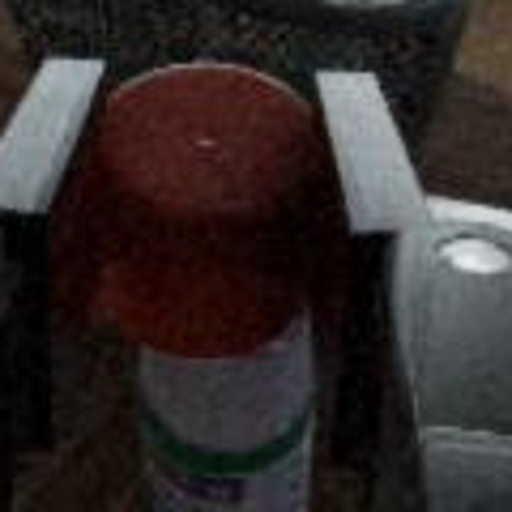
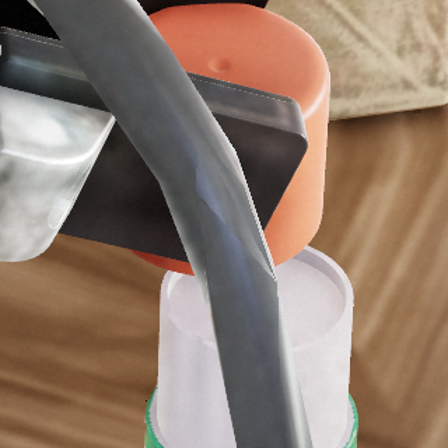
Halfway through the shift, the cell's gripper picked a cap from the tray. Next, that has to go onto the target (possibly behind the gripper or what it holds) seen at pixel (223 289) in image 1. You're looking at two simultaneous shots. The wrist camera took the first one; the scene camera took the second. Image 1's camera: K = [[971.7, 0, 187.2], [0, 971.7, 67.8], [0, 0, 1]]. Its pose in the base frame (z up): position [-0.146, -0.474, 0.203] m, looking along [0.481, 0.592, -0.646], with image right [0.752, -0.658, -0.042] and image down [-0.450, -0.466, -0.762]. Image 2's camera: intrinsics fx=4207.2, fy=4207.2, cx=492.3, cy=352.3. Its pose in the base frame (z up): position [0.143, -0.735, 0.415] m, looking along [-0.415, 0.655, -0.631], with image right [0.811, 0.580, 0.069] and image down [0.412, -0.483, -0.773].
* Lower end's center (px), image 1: [202, 264]
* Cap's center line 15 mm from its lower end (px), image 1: [205, 178]
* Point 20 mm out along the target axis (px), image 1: [219, 185]
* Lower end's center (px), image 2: [212, 205]
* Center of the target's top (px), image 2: [257, 294]
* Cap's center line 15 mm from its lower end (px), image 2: [217, 108]
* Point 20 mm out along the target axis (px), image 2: [263, 161]
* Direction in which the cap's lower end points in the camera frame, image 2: [-0.08, 0.73, 0.67]
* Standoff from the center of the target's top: 12 mm
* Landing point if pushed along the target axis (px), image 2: [209, 285]
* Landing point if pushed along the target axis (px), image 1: [205, 325]
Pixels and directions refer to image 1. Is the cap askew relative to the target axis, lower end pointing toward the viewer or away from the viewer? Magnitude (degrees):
0 deg
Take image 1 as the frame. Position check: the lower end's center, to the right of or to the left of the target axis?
Left
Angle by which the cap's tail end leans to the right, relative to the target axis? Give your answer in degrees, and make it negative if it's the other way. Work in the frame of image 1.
3
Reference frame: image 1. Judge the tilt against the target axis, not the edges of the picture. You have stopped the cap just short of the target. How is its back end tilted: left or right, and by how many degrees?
Right, 3°
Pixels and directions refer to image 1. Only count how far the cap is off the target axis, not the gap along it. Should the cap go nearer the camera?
No
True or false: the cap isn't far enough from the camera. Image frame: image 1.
True
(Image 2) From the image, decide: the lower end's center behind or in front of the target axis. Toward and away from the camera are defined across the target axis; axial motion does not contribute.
Behind
